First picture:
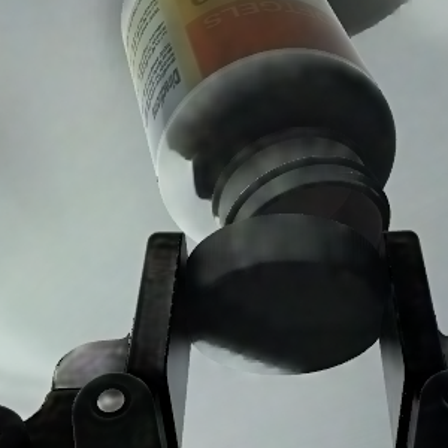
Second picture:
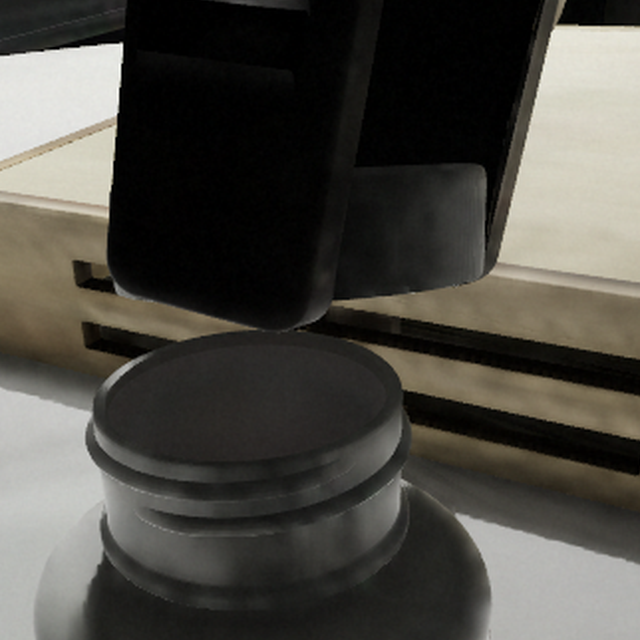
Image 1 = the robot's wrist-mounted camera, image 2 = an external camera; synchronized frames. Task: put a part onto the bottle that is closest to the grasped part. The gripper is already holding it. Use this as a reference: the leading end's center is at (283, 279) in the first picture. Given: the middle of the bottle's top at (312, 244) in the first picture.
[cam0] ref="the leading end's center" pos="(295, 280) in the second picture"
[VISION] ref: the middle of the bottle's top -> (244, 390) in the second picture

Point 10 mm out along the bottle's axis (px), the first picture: (325, 277)
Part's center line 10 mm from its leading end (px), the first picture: (284, 320)
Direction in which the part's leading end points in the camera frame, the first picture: [-0.02, -0.80, 0.60]
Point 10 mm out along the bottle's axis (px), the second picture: (239, 305)
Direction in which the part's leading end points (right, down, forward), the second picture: [0.06, 0.93, 0.35]
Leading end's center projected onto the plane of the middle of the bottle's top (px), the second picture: (298, 361)
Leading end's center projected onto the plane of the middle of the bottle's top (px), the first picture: (271, 246)

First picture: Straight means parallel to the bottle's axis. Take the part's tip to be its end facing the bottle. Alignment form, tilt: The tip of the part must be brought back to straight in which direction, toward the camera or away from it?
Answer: The tip must be brought back 3° away from the camera.

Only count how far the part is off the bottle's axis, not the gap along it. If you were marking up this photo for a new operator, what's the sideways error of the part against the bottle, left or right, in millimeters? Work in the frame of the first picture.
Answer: Left, 8.2 mm

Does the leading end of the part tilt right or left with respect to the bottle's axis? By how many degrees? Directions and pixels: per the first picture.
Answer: 14° right

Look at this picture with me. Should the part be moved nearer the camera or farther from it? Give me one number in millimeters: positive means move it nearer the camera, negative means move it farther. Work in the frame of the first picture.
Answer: -4.1 mm

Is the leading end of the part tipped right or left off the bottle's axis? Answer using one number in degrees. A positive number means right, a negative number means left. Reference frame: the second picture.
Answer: -1
